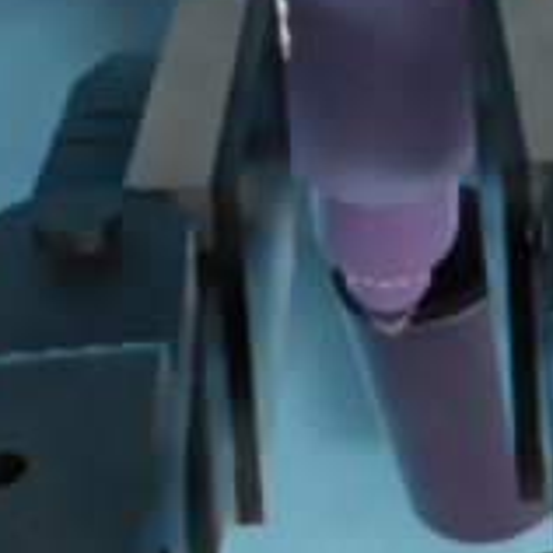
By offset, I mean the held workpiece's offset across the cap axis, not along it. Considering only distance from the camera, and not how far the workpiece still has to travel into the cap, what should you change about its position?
Move it farther from the camera
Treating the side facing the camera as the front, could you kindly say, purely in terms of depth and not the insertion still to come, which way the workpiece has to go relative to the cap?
Toward the back
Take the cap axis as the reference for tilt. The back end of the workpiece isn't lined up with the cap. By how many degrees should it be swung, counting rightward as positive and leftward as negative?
-10°
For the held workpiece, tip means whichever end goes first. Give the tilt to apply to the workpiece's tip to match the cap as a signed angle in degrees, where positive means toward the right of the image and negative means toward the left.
+10°
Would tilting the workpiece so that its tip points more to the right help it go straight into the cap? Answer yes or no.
yes
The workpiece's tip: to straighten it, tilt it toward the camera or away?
Toward, by 7°.
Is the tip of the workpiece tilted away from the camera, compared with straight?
Yes
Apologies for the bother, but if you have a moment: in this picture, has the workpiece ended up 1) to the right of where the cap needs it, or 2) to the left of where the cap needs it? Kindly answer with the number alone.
2
